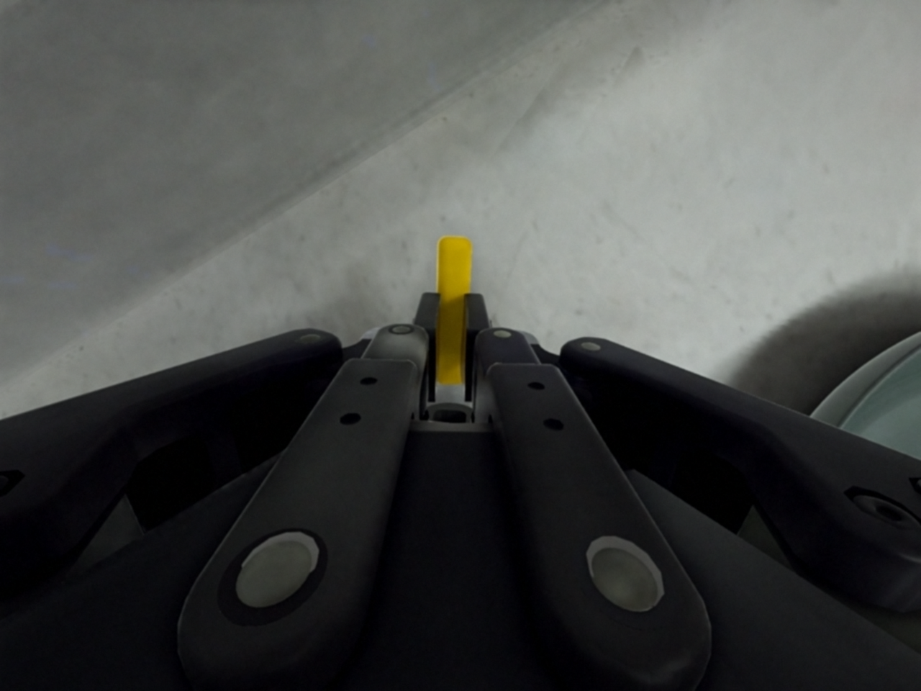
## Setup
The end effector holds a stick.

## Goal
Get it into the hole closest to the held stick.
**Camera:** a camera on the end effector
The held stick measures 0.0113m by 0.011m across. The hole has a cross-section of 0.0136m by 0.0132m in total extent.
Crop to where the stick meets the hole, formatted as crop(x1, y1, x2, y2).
crop(340, 270, 560, 490)
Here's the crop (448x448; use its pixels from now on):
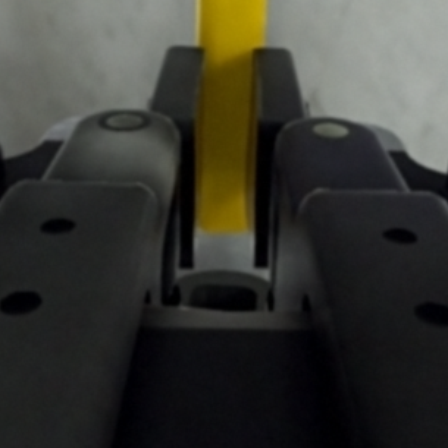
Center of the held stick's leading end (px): [223, 225]
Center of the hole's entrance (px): [222, 303]
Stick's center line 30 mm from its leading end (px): [228, 68]
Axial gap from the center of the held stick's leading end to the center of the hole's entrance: 16.8 mm
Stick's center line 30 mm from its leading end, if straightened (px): [228, 69]
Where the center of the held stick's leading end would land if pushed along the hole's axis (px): [220, 302]
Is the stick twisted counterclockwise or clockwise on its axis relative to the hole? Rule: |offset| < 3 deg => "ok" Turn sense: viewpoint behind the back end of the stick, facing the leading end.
Counterclockwise
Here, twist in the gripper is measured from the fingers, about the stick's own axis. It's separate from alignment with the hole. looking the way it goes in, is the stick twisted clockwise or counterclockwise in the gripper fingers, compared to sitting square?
counterclockwise
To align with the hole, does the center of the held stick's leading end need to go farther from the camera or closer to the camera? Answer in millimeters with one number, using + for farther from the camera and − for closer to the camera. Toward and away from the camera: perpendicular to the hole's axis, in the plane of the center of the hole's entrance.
-0.2
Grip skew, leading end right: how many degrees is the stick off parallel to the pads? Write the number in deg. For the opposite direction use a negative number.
0
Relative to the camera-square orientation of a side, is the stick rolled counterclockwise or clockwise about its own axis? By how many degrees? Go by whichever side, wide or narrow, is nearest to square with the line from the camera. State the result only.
Counterclockwise, 7 deg
